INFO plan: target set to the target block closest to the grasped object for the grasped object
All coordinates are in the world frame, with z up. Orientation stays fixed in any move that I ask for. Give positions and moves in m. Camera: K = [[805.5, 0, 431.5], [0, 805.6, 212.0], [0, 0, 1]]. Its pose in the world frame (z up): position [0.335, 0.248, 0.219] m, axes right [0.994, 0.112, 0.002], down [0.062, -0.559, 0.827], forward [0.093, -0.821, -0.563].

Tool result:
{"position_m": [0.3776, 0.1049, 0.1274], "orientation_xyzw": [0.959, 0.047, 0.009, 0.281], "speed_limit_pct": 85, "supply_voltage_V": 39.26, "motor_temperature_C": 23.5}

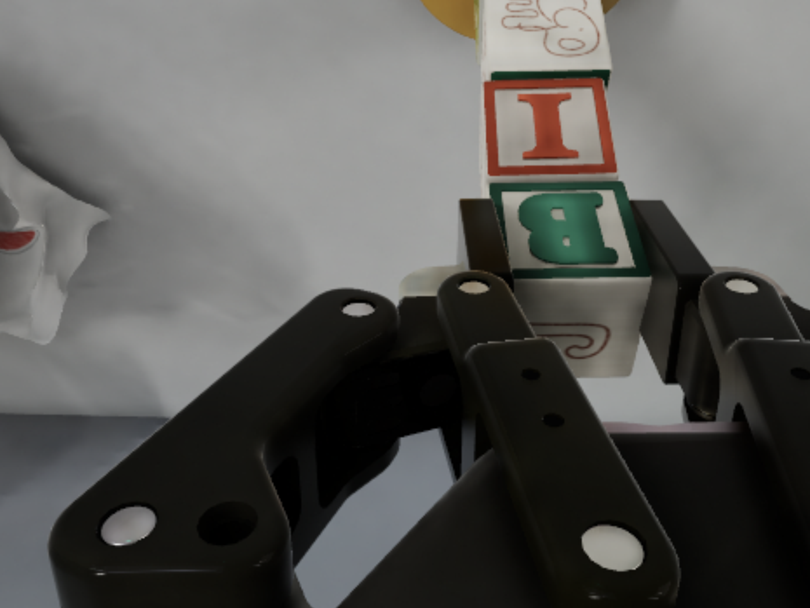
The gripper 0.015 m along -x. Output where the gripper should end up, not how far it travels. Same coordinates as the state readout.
[0.3626, 0.1049, 0.1274]
